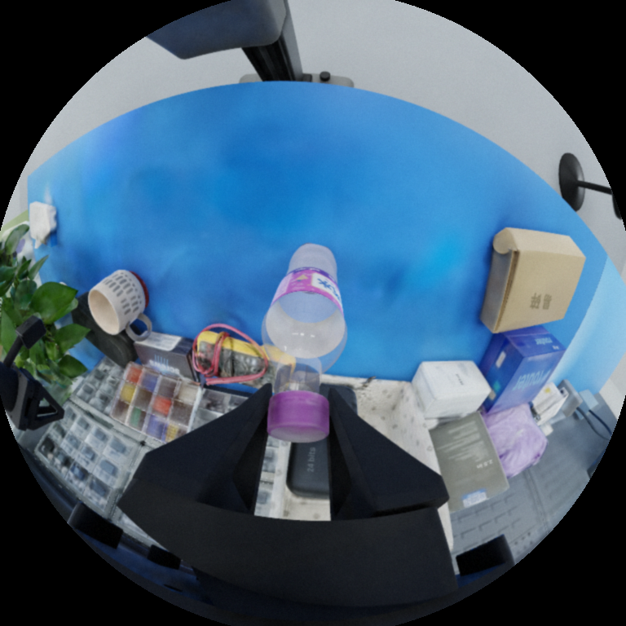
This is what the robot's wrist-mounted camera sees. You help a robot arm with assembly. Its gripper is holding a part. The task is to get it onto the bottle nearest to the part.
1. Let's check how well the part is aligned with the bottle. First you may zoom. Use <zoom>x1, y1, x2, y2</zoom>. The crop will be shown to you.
<zoom>240, 340, 340, 440</zoom>
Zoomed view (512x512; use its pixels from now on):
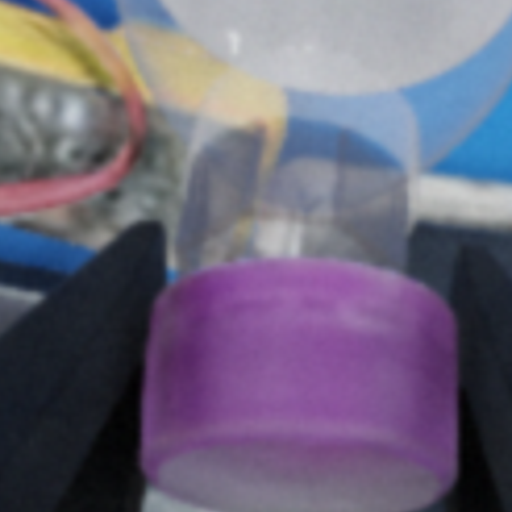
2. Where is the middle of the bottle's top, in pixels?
(288, 287)
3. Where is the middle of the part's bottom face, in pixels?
(303, 327)
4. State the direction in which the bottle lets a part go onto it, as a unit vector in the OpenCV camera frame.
[0.04, -0.50, 0.86]
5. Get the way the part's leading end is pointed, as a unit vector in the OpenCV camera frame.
[0.00, -0.66, 0.75]
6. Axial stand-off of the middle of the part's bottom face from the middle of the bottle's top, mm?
5 mm
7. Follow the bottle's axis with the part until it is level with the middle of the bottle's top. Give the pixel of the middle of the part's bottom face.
(307, 287)
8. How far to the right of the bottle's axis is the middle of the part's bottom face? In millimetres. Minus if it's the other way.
2
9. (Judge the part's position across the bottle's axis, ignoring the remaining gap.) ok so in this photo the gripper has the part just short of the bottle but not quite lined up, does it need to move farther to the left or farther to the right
farther to the left
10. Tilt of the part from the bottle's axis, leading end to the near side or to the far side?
near side
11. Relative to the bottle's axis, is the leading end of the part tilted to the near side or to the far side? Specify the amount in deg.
11 degrees to the near side
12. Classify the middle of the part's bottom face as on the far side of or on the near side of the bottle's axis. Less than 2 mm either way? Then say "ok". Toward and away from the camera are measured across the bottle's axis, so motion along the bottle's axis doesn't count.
ok
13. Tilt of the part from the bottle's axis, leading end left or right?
left
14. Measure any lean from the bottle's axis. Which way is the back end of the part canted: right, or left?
It's canted right.
